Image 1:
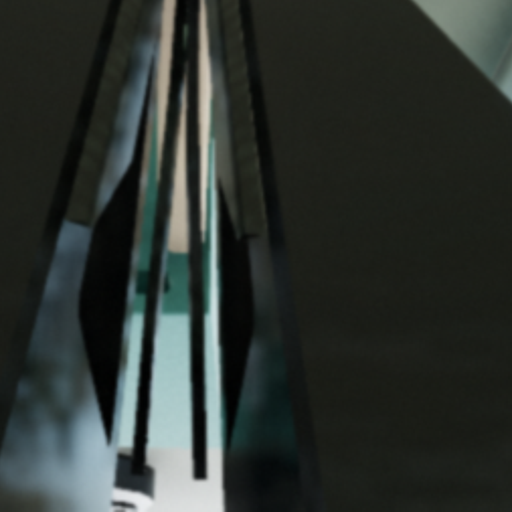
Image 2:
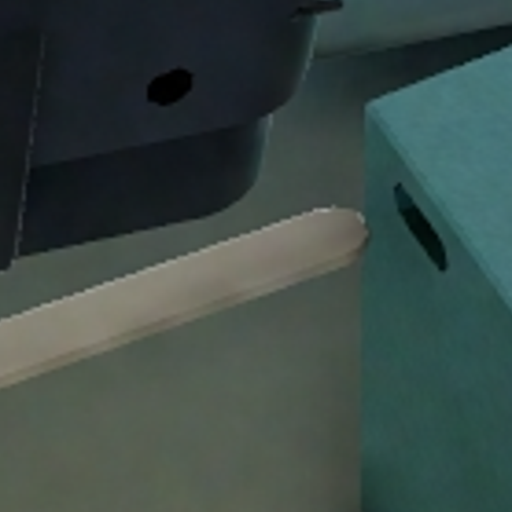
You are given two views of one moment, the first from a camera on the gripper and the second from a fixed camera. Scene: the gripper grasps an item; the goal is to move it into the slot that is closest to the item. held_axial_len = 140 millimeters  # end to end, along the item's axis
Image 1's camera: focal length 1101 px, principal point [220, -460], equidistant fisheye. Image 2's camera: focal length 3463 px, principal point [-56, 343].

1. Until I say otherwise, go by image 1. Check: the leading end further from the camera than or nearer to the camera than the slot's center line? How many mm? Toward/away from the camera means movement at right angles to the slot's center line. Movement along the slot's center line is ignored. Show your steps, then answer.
Image 1: leading end at [180, 250], slot at [140, 282]
Image 2: leading end at [367, 224], slot at [420, 228]
Let g be the gap along the axis, d the offset away from image 1's camera, and s the offset to the right in image 1
s ≈ 5.8 mm
In image 1 it looks 3.6 mm out along the axis: 0.52 g + 0.85 d - 0.03 s = 3.6
In image 2 it looks 3.7 mm out along the axis: 0.95 g + 0.23 d + 0.22 s = 3.7
Solving: g = 1.7 mm, d = 3.4 mm
=> Further, 3.4 mm

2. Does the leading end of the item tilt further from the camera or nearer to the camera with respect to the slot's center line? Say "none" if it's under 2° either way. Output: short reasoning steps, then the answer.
Leading end at [180, 250]
20 mm back along its center line: [182, 160]
If it were straight, that would be at [170, 164]
The difference has a component of 2.2 px further from the camera
At about 6.36 px/mm, that's 2.2 / 6.36 = 0.3 mm
Its back end leans asin(0.3 / 20) = 1° that way, so its leading end points nearer to the camera
=> none

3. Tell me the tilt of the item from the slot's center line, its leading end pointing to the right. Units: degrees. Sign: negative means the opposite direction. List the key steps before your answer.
Leading end at [180, 250]
20 mm back along its center line: [182, 160]
If it were straight, that would be at [170, 164]
The difference has a component of 12.2 px to the right
At about 8.4 px/mm, that's 12.2 / 8.4 = 1.5 mm
Its back end leans asin(1.5 / 20) = 4° that way, so its leading end points to the left
=> -4
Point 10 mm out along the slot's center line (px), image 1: [133, 243]
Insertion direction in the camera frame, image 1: [0.04, 0.94, 0.35]
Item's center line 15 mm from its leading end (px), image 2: [185, 289]
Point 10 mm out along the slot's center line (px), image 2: [301, 275]
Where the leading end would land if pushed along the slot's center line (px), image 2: [387, 216]
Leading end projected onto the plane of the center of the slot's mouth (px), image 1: [181, 257]

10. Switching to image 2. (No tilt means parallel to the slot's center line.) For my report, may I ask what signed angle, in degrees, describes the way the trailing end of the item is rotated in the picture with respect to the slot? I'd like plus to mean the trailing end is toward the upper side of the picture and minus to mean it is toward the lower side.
+2°

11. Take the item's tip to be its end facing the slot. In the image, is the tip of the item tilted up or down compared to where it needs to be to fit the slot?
down
